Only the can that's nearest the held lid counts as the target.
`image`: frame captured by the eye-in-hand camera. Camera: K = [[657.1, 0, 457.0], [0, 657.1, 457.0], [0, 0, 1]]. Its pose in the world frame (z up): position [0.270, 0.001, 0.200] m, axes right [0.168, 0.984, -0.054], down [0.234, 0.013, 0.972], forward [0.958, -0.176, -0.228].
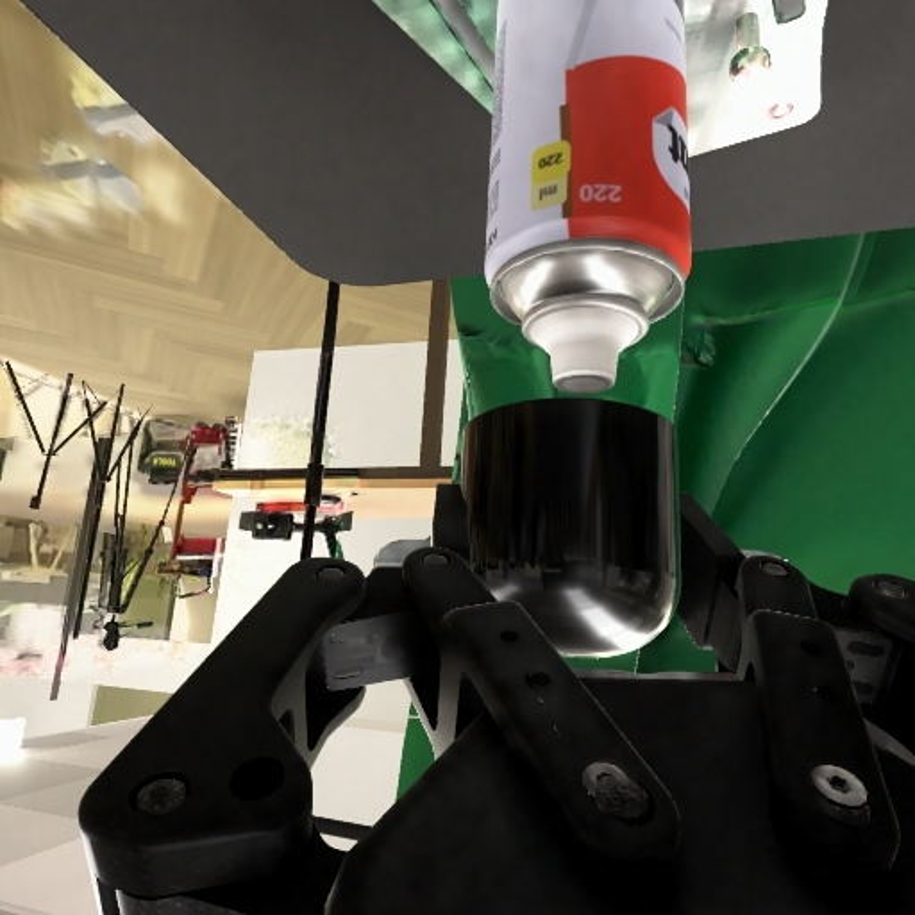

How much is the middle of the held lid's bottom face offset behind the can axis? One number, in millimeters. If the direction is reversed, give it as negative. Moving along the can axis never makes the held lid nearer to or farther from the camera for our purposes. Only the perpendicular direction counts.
+3
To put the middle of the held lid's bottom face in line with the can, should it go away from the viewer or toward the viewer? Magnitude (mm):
Toward, 3 mm
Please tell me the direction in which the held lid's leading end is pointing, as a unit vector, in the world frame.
[0.09, -0.01, -1.00]
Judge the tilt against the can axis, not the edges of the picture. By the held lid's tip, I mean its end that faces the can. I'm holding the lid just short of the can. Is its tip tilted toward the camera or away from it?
Away from the camera.
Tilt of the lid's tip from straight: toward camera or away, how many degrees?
Away, 5°
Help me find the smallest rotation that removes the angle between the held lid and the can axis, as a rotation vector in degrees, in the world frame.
[0, 5, 0]
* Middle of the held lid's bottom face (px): (567, 438)
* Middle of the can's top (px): (583, 384)
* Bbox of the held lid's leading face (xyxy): [462, 396, 677, 470]
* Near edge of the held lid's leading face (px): (566, 396)
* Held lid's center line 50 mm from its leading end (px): (565, 642)
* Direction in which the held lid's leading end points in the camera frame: [0.06, -0.95, 0.31]
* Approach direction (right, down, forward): [0.05, -0.97, 0.23]
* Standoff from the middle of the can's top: 13 mm
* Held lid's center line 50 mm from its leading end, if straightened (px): (563, 642)
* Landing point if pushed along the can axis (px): (568, 389)
